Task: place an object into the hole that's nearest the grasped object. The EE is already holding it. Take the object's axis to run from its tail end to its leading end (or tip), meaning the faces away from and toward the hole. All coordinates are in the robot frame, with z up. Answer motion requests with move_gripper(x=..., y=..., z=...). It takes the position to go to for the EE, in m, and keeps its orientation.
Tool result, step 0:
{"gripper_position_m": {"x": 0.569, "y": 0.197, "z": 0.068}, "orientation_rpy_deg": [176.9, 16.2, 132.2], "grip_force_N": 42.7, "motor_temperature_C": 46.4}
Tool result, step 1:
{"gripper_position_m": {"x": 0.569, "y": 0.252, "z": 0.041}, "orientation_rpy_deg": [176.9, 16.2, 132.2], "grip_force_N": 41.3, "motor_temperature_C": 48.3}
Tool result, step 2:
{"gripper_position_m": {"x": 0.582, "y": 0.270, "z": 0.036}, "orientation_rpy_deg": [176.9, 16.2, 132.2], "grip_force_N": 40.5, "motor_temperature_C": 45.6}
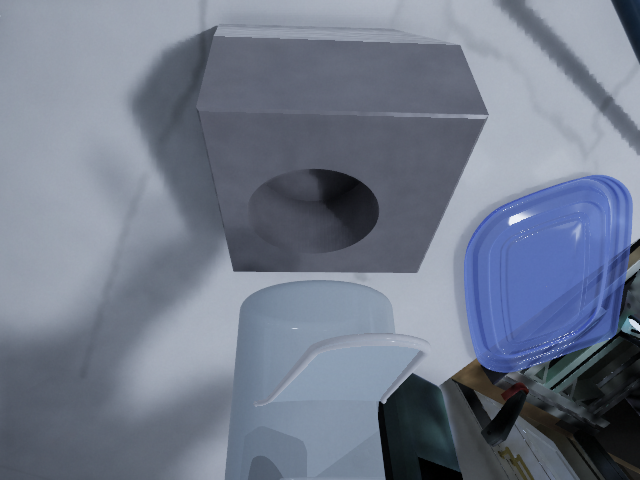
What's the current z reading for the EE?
0.036 m
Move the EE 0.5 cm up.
move_gripper(x=0.582, y=0.270, z=0.041)
